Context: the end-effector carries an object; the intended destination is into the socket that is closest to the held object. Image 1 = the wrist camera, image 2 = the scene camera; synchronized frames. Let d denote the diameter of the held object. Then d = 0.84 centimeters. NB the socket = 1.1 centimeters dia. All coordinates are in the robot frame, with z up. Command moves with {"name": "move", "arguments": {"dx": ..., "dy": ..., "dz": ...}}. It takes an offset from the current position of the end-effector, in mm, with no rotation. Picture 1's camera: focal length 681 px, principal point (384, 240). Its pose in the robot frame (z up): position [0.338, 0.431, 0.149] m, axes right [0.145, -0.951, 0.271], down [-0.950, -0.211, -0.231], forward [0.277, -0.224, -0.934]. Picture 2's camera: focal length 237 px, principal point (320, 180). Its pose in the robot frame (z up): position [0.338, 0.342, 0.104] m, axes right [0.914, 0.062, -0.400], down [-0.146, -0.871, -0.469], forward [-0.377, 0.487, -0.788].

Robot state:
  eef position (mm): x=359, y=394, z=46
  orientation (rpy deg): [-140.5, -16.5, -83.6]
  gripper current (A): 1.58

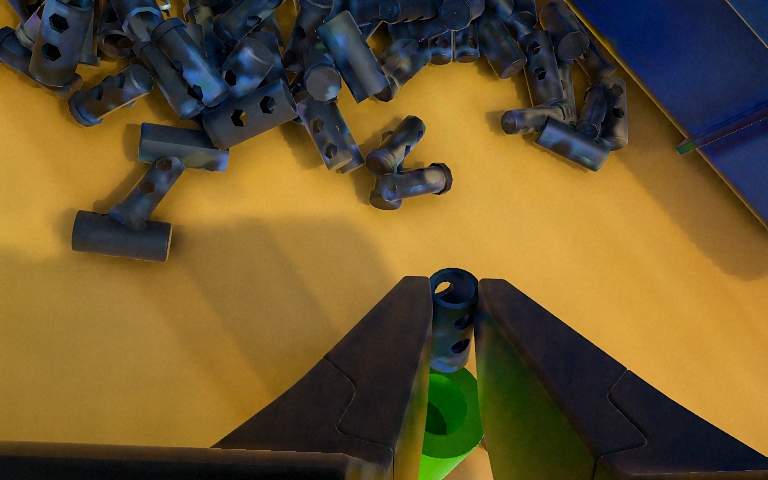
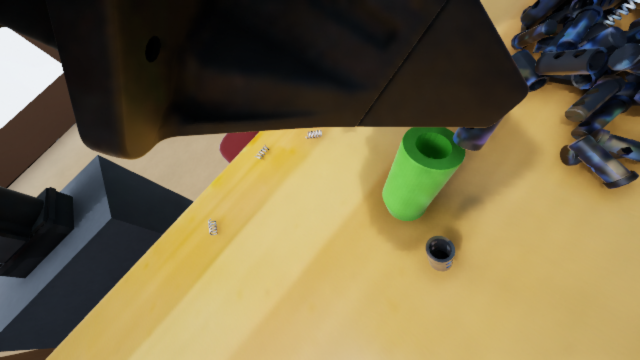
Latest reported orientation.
[-140.5, -16.5, -83.6]
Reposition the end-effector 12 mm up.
{"name": "move", "arguments": {"dx": 0, "dy": 0, "dz": 12}}
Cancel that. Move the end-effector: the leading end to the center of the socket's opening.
{"name": "move", "arguments": {"dx": -9, "dy": 1, "dz": 1}}
